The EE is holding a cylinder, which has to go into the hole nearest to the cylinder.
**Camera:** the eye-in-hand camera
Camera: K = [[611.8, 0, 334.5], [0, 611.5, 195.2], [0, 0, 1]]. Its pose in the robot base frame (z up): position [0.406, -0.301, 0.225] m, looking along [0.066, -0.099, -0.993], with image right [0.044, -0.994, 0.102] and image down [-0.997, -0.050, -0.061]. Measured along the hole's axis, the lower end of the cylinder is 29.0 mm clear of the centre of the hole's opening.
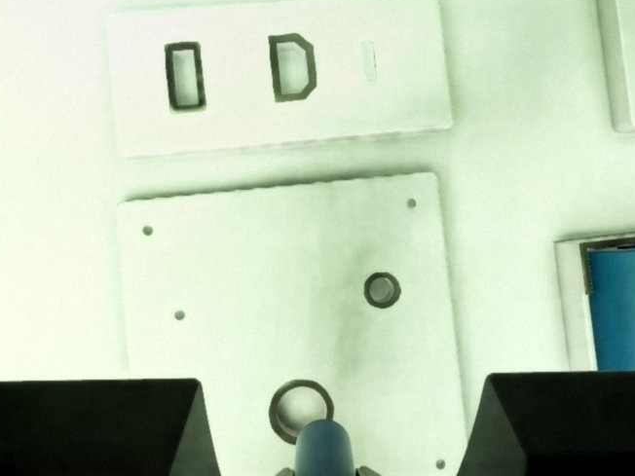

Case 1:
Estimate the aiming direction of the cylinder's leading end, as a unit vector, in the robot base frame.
[0.02, -0.07, -1.00]
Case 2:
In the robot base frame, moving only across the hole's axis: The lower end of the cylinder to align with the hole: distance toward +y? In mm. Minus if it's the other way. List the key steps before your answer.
Move to the right ≈ -4.5 mm, along [0.25, -0.97, 0.00]
Move away from the viewer ≈ -2.5 mm, along [-0.97, -0.25, 0.00]
y: -4.5 × -0.97 + -2.5 × -0.25 = 5.0 mm
=> 5.0
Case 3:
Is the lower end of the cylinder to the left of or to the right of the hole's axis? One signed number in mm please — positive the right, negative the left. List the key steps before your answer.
Leading end at (323, 446), hole at (301, 412)
Gap along the axis ≈ 29.0 mm
Pushed straight in, it lands at (316, 416)
Its miss has a component of 13.4 px to the right
Scale that way ≈ 2.99 px/mm
Offset = 13.4 / 2.99 = 4.5 mm
=> 4.5
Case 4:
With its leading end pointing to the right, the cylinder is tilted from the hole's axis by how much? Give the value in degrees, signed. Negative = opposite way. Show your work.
Leading end at (323, 446)
10 mm back along its center line: (323, 459)
If it were straight, that would be at (326, 459)
The difference has a component of 2.6 px to the left
At about 3.67 px/mm, that's 2.6 / 3.67 = 0.7 mm
Its tail end leans asin(0.7 / 10) = 4° that way, so its leading end points to the right
=> 4
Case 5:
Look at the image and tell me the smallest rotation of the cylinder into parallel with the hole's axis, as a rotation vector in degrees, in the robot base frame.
[4, 1, 0]
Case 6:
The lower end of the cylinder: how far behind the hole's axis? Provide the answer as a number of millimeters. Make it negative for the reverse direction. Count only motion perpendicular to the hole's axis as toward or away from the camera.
2.5
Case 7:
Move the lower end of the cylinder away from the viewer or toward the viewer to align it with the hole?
toward
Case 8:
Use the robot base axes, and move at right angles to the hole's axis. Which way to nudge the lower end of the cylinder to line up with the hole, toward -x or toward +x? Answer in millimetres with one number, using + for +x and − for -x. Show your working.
Move to the right ≈ -4.5 mm, along [0.25, -0.97, 0.00]
Move away from the viewer ≈ -2.5 mm, along [-0.97, -0.25, 0.00]
x: -4.5 × 0.25 + -2.5 × -0.97 = 1.3 mm
=> 1.3
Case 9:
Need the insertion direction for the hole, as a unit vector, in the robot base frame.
[0.00, 0.00, -1.00]
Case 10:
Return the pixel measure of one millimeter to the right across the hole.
3.0
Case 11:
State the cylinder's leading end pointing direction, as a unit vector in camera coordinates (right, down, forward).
[-0.03, 0.04, 1.00]
